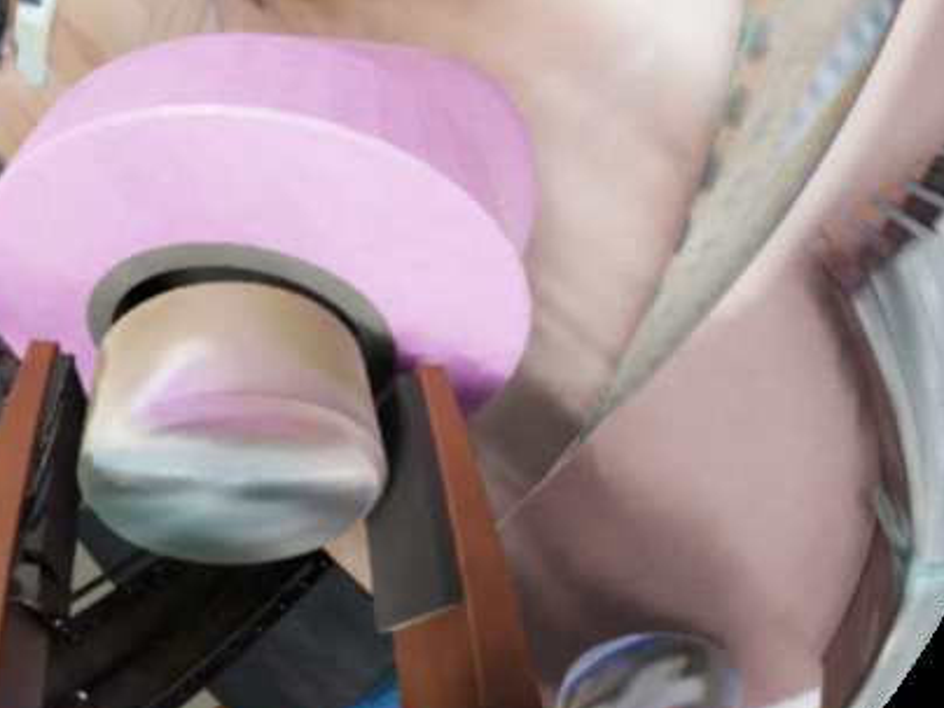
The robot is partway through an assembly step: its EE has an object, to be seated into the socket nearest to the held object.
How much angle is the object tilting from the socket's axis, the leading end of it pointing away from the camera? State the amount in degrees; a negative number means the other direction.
12

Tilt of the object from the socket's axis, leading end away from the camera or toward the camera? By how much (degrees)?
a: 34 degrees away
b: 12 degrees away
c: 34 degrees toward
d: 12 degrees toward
b

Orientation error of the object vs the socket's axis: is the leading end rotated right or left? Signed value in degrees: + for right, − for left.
-9

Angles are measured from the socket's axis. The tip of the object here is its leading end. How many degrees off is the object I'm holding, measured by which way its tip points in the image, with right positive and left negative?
-9°

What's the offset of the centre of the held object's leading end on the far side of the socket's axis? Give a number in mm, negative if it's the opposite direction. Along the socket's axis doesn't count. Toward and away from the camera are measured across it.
-3.5

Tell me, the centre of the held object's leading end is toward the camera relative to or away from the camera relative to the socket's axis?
Toward

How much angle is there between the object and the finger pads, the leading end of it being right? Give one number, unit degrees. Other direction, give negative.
0
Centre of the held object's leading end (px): (229, 392)
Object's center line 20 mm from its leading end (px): (232, 491)
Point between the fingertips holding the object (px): (234, 408)
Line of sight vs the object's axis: 49 degrees
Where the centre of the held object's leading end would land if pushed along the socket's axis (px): (238, 348)
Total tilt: 15 degrees
